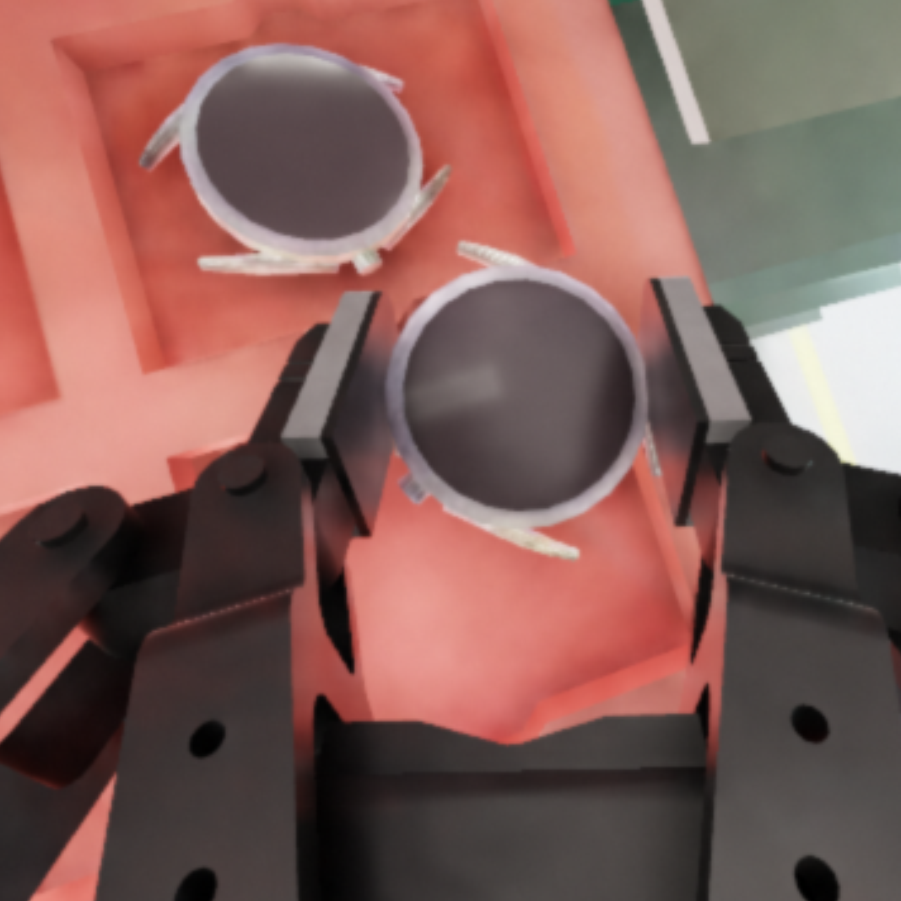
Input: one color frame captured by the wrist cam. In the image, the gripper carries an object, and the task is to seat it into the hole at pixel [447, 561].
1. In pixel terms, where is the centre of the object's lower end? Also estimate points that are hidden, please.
x=514, y=399

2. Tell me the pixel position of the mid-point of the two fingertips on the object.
x=518, y=343

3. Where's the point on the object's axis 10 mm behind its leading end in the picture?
x=521, y=392

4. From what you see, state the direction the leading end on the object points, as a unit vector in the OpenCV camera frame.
[-0.14, 0.12, 0.98]

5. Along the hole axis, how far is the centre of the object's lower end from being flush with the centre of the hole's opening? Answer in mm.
Unclear when looking along the axis: about 9 to 22 mm. A side view would settle it.

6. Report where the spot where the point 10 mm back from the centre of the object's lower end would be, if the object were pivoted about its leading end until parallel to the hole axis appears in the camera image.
x=519, y=393

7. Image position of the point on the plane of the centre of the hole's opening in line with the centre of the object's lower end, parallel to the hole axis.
x=509, y=405

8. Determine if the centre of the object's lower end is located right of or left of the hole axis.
right

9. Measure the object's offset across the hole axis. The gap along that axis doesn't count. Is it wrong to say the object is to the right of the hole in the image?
No

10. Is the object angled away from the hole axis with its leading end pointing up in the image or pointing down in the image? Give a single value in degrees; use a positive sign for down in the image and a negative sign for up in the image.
1

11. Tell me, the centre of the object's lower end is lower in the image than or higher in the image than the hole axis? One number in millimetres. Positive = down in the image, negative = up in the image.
-32

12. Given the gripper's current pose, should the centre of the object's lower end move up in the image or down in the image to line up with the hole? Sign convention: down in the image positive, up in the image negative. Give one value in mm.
32
